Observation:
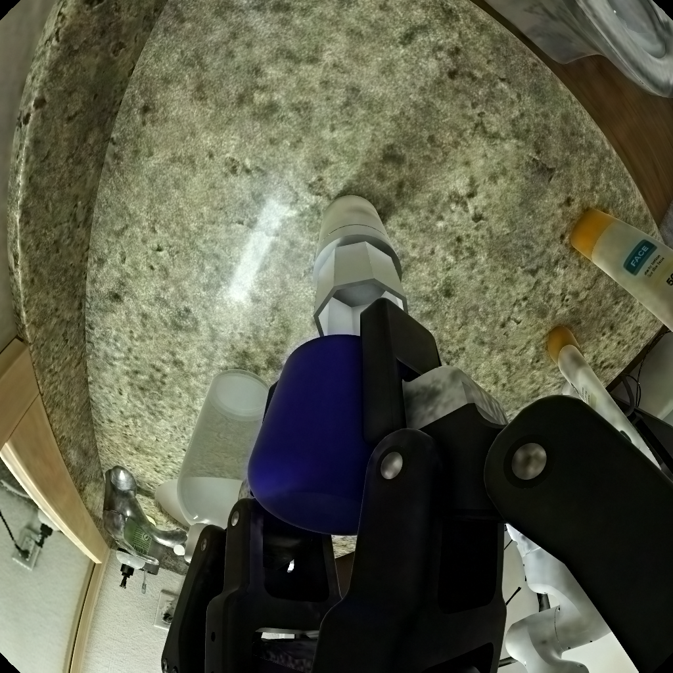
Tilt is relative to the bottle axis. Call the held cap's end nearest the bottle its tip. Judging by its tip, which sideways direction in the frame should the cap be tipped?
Left

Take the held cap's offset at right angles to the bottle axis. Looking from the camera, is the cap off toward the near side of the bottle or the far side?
Far side

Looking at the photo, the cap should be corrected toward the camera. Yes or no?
Yes

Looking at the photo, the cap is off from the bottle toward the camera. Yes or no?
No

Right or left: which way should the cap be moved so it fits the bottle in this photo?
right

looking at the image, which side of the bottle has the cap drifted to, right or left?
left
